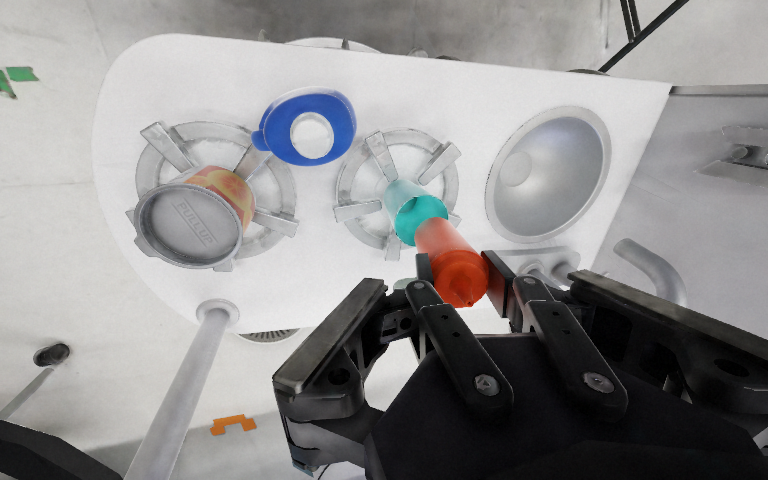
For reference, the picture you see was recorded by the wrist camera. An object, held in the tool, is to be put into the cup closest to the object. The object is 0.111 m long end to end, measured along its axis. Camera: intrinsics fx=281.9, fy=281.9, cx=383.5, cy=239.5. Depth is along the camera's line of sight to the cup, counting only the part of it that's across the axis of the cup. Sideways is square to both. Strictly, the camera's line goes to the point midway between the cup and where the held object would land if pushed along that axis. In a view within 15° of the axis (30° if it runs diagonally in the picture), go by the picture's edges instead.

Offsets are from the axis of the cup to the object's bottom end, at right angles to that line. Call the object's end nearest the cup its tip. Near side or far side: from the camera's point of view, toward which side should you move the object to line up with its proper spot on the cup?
Near side
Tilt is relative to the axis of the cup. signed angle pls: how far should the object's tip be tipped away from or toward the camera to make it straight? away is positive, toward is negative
-17°
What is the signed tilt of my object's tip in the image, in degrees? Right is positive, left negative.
3°
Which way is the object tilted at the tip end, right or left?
Right
